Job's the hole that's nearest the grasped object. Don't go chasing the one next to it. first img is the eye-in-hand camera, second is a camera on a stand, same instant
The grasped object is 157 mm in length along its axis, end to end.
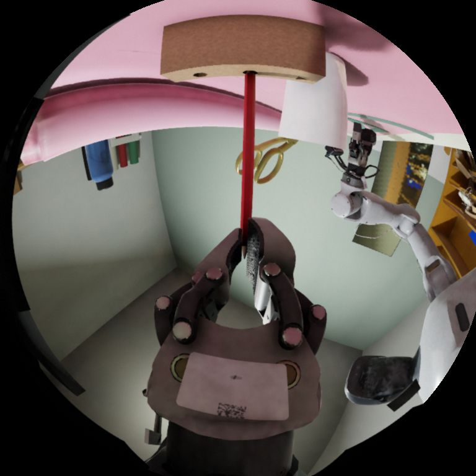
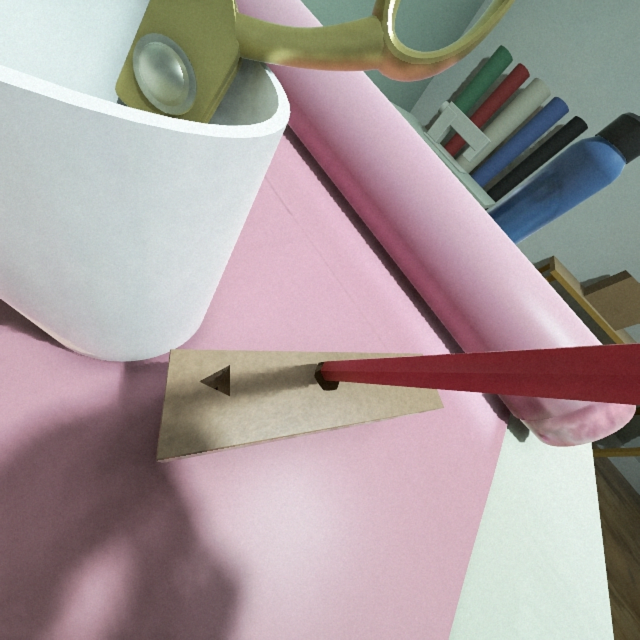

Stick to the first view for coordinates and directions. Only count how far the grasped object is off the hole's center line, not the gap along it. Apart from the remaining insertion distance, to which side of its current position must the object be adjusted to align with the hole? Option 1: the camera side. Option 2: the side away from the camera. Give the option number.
1
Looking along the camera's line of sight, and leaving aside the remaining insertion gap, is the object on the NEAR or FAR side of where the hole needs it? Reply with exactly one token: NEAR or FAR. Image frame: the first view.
FAR
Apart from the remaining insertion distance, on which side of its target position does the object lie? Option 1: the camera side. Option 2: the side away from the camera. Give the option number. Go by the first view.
2
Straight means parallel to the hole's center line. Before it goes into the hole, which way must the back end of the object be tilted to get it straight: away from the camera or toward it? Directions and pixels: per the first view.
The back end must be tilted 17.8° away from the camera.
